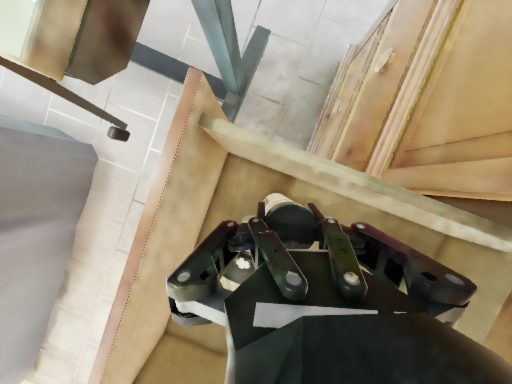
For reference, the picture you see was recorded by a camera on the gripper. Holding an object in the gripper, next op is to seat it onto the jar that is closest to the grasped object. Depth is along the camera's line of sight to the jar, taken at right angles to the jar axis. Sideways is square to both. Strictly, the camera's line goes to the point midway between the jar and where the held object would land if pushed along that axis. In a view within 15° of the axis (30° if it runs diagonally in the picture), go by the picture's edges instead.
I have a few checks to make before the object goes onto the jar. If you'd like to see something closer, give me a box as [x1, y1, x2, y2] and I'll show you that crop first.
[250, 190, 350, 290]
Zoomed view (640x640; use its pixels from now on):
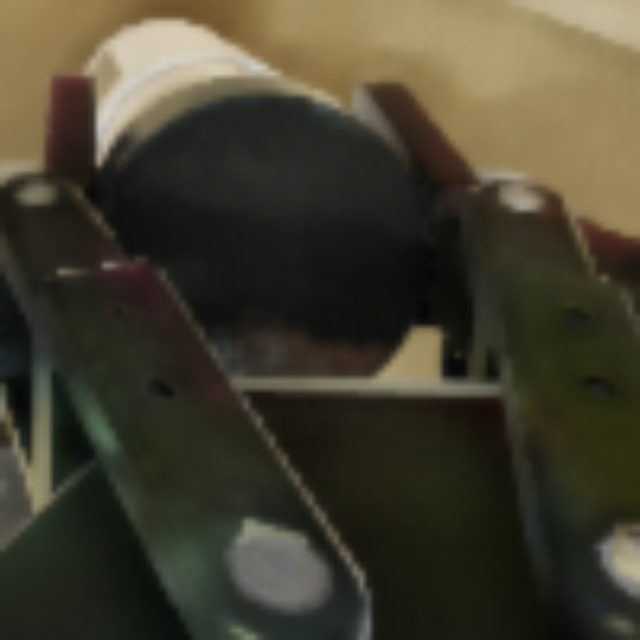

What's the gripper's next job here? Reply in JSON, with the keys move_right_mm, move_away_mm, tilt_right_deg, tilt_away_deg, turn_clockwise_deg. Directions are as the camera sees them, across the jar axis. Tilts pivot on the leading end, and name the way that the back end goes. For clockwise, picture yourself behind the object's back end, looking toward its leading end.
{"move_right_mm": 0.2, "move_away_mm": 0.4, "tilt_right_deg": 0, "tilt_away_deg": -5, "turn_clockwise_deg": 0}
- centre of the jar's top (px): (220, 192)
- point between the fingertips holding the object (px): (215, 126)
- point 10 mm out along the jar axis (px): (230, 208)
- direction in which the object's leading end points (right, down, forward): [-0.01, -0.14, 0.99]

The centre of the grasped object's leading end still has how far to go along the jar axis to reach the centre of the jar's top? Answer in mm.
Hard to tell from this far: about 11 to 30 mm. A closer look would help.
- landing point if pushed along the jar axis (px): (218, 191)
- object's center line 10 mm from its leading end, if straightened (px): (254, 250)
